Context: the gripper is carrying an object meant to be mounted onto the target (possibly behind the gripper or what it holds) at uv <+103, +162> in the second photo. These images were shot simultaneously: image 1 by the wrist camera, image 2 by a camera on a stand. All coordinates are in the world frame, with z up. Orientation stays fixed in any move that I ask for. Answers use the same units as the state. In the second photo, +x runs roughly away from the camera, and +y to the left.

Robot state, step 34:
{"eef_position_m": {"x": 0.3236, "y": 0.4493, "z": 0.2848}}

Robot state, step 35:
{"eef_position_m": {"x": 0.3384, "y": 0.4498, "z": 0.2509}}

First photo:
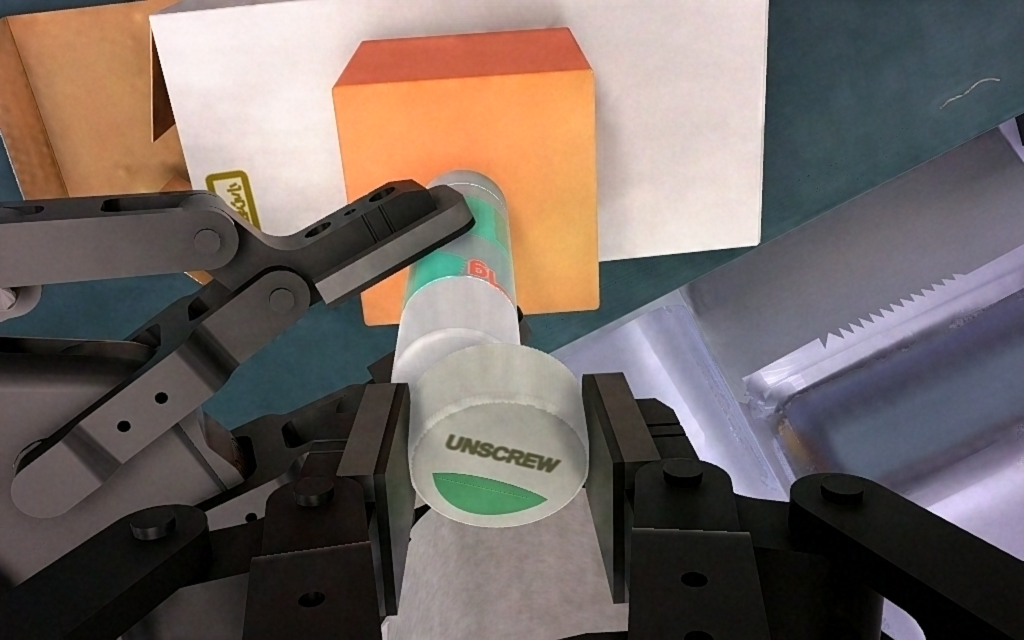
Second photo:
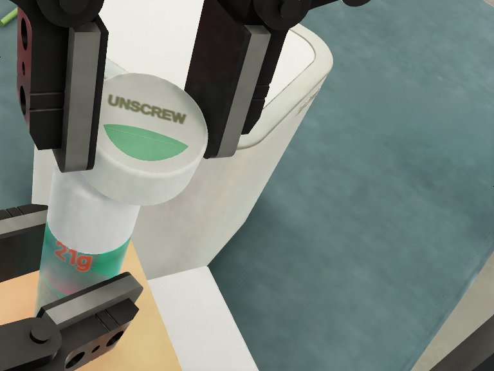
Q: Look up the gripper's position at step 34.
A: {"x": 0.3236, "y": 0.4493, "z": 0.2848}
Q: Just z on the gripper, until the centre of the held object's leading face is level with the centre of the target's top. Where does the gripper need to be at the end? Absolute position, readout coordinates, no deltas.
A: {"x": 0.3384, "y": 0.4498, "z": 0.2459}
